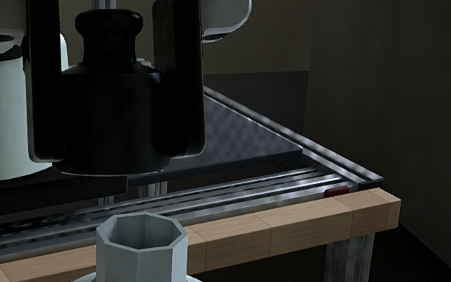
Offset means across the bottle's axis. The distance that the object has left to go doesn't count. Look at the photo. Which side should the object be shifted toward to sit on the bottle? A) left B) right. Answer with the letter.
B
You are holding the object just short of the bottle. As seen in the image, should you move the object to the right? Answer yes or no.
Yes
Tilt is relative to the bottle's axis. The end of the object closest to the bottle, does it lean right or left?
It leans right.
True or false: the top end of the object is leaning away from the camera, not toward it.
True
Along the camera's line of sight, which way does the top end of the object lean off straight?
Away from the camera
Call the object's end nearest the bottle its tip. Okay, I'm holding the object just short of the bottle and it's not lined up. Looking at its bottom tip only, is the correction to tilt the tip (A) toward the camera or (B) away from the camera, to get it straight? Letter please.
B
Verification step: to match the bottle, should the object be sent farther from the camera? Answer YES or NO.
YES
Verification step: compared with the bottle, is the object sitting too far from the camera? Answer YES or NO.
NO
